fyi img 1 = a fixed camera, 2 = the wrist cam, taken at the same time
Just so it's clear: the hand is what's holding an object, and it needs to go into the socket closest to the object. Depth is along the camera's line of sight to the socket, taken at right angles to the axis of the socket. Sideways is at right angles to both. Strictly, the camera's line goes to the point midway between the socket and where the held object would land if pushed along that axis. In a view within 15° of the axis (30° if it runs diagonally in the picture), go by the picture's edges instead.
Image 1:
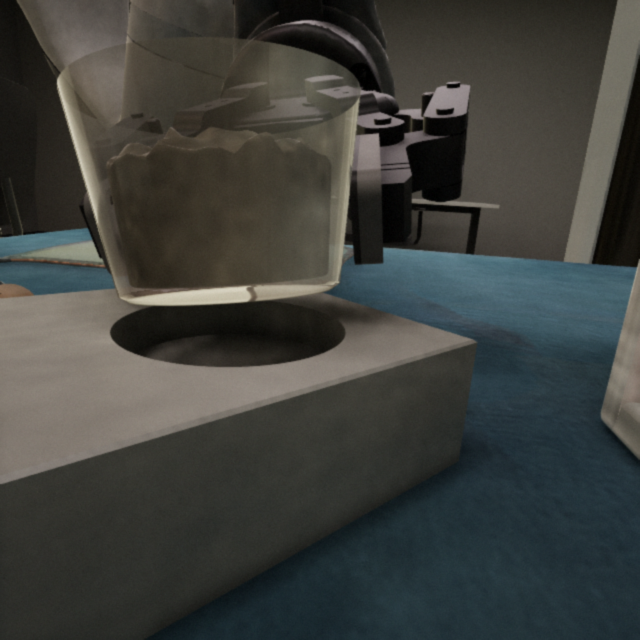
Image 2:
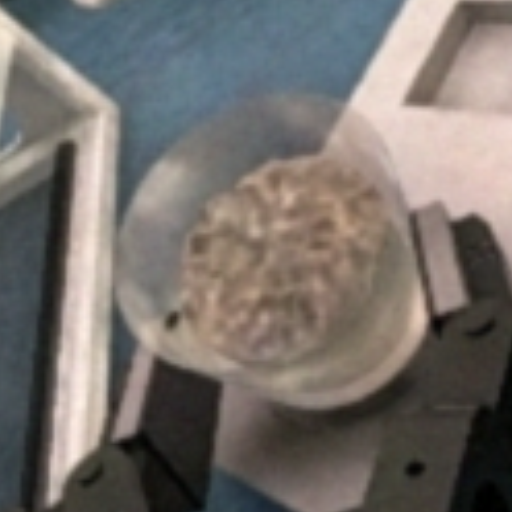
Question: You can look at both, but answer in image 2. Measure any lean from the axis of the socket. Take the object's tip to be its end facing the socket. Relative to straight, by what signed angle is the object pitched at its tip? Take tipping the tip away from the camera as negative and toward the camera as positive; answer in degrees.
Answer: -9°
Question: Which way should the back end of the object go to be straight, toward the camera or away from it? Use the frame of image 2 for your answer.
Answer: Away from the camera, by 9°.
